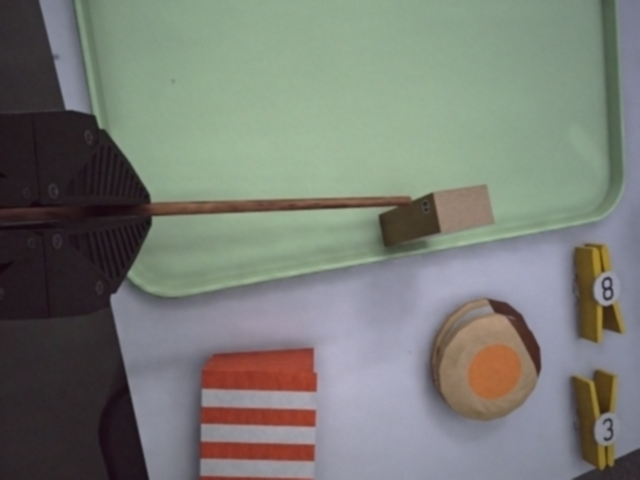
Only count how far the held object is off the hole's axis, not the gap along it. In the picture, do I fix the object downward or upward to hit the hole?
Fix it downward in the picture.

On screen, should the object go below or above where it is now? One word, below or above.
below

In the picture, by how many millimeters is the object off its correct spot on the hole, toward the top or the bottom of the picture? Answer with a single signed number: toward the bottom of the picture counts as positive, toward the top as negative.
-4.3 mm

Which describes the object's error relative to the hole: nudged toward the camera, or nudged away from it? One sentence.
It's nudged toward the camera.

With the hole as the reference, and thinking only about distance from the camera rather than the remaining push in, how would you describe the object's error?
Closer to the camera than the target

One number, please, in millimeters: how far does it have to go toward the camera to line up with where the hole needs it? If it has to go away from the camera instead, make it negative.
-8.6 mm

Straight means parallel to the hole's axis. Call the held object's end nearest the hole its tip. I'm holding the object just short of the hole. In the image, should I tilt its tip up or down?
Up

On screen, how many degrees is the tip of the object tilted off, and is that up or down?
5.7°, down

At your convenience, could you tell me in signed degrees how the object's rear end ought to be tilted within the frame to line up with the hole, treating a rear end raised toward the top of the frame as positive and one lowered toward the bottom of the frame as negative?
-5.7°
